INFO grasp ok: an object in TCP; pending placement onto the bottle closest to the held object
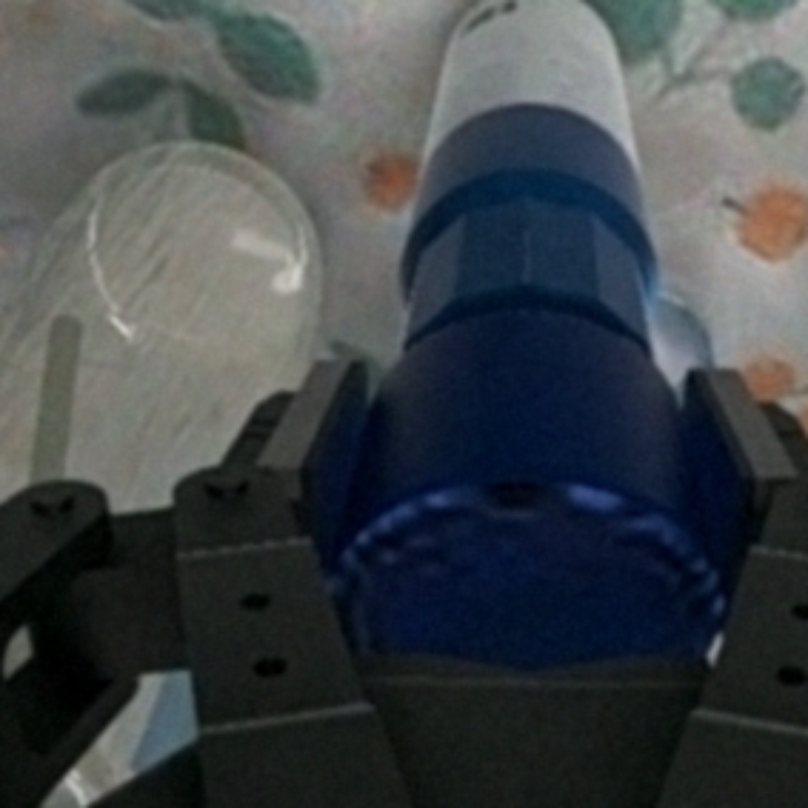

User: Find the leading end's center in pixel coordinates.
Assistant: (525, 440)
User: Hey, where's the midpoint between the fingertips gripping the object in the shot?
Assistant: (525, 437)
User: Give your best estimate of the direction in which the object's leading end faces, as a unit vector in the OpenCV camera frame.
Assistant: [0.00, -0.60, 0.80]
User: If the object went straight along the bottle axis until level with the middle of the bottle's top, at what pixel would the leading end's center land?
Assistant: (526, 403)
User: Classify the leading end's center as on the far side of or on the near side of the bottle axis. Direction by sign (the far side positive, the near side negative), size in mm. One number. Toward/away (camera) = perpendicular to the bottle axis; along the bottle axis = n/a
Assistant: 0.3
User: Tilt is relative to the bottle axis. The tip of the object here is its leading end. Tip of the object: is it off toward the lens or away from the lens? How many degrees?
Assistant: Toward the lens, 4°
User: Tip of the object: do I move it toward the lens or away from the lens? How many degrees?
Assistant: Away from the lens, 4°
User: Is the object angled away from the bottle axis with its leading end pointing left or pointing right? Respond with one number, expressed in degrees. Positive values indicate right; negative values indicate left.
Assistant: 0
